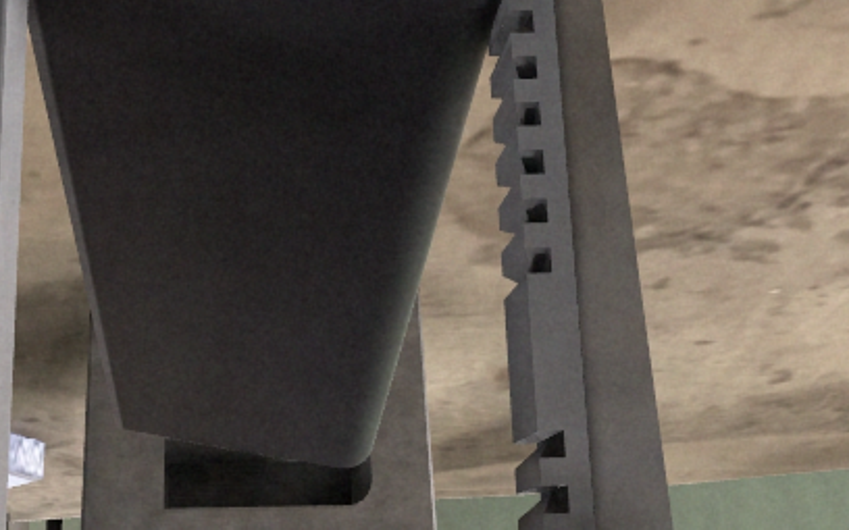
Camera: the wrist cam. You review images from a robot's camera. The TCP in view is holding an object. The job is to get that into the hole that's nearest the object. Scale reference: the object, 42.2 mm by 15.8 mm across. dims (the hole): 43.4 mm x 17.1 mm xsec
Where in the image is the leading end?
(252, 404)

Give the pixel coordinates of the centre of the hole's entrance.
(269, 465)

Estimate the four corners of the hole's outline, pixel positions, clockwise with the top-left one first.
(165, 426), (369, 424), (373, 504), (163, 508)

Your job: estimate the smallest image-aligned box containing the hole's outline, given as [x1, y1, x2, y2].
[163, 424, 373, 508]

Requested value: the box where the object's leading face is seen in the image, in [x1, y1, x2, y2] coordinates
[119, 336, 378, 466]

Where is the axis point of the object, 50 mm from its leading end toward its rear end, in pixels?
(256, 295)

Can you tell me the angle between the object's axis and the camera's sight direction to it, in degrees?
17°

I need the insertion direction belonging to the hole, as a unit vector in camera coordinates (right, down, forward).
[-0.16, 0.51, 0.84]

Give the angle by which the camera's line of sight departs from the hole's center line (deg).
16°

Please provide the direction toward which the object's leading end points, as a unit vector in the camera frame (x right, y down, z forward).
[-0.09, 0.51, 0.86]

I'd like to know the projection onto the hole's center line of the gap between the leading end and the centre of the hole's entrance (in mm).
71 mm

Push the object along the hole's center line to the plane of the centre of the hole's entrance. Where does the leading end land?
(221, 509)

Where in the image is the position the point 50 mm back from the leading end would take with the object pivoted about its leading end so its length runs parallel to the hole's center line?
(284, 294)

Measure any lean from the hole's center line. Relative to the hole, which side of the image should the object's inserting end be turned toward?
Left

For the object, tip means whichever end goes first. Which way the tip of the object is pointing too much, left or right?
It points too much to the right.

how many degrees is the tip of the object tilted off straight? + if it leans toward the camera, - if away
-2°

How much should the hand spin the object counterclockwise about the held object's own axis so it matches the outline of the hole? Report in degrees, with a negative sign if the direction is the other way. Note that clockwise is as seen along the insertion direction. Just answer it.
12

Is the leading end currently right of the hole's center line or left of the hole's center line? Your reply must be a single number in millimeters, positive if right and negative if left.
-6

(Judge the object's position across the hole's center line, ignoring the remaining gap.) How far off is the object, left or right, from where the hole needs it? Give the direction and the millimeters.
6 mm left

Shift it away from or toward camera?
Away
